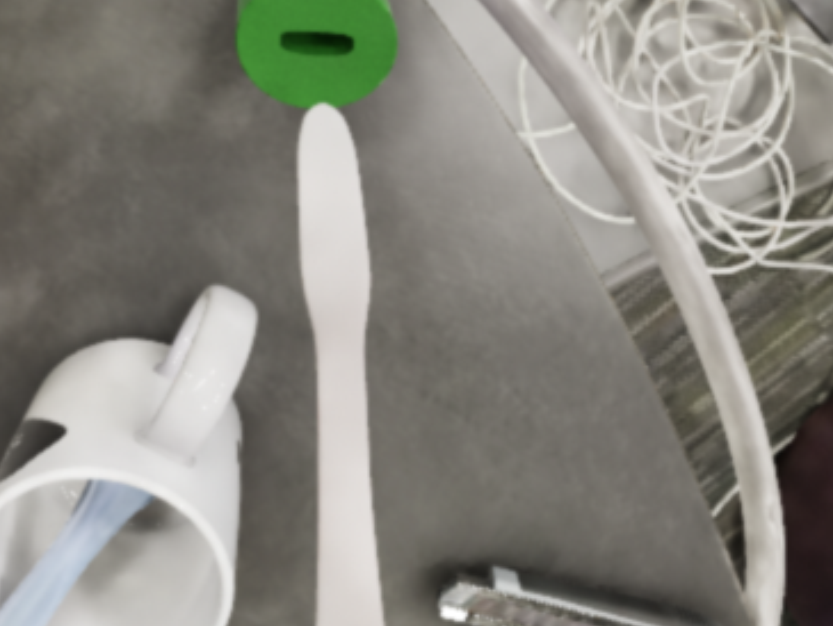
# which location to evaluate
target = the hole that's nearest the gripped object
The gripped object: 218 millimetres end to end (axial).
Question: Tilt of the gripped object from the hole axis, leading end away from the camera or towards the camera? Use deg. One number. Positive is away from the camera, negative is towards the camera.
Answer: -10

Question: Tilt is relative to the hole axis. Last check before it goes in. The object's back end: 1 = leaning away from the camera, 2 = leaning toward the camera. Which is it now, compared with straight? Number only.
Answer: 1

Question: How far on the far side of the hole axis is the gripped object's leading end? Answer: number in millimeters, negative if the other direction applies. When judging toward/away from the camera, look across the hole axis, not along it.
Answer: 4.3
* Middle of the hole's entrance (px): (316, 44)
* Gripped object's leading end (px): (323, 106)
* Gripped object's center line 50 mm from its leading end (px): (334, 236)
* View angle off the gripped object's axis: 37°
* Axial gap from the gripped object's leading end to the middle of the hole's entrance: 32.4 mm
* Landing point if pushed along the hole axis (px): (317, 57)
